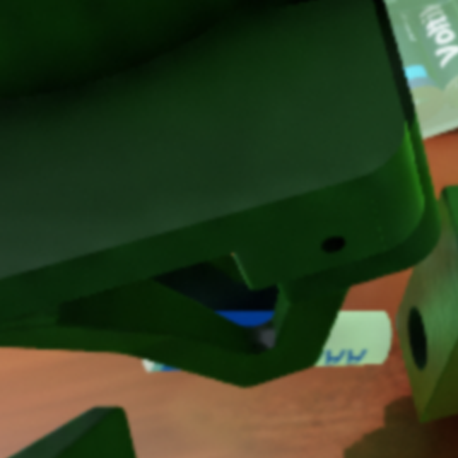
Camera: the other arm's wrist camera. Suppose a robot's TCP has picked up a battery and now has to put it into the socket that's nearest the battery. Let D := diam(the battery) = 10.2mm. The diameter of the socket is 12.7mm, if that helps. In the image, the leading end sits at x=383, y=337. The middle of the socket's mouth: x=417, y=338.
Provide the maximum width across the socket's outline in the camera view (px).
66 px
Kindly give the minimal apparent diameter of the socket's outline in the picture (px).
17 px
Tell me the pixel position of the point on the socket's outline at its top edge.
x=413, y=306
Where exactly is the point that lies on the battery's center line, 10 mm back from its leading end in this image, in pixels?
x=335, y=337
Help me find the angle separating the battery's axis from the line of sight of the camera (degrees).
67 degrees
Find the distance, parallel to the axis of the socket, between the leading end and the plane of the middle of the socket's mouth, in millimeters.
5.7 mm
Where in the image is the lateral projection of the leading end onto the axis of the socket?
x=389, y=344
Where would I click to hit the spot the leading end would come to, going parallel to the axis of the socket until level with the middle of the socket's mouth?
x=410, y=331
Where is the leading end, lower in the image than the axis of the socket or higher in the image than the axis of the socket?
Higher
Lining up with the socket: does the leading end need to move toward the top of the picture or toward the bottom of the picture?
Down
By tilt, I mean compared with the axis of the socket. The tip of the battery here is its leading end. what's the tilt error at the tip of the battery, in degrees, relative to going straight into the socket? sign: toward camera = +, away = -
-10°
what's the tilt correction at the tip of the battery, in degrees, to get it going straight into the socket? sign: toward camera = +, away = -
+10°
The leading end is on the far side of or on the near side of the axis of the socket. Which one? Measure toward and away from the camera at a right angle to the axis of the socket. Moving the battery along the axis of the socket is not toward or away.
Far side
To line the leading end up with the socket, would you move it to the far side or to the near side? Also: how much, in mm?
Near side, 4.5 mm
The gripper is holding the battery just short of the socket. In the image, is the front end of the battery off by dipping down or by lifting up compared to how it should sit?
down
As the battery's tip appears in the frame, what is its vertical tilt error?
Tip tilted down
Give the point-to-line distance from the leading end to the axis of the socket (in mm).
4.8 mm
